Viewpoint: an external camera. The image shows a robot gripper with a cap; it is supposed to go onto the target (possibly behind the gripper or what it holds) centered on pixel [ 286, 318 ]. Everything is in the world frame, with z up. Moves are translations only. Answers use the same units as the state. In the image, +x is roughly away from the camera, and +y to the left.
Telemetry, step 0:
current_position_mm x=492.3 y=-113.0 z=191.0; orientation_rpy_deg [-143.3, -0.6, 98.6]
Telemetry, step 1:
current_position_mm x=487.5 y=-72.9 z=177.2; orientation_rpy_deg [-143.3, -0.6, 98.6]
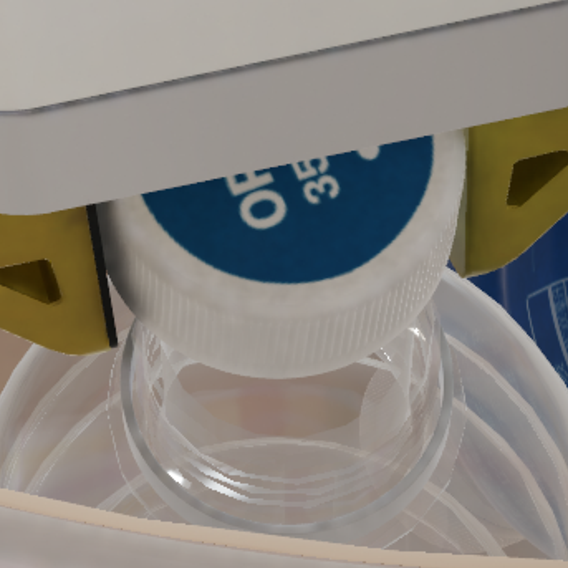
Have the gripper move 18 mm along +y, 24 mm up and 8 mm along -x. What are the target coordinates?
x=479.5 y=-54.9 z=201.2

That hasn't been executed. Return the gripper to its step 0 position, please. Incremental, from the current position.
x=4.8 y=-40.1 z=13.8
